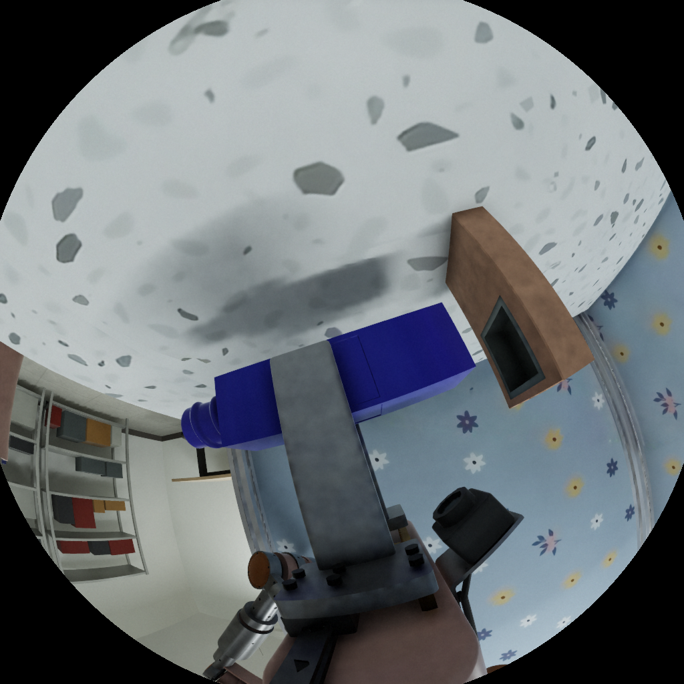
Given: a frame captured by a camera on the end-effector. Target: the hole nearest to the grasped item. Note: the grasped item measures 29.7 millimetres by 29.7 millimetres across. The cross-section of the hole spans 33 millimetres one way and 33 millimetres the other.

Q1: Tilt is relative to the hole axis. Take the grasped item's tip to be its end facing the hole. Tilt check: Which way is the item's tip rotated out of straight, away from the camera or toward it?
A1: The tip is rotated 7.1° away from the camera.

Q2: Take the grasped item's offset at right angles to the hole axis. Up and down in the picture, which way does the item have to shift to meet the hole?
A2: Down

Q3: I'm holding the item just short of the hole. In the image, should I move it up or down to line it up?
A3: down

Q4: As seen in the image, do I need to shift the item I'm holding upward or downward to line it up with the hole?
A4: downward

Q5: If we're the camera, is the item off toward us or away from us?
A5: toward us

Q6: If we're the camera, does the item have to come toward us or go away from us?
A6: away from us

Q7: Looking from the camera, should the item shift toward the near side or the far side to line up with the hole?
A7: Far side
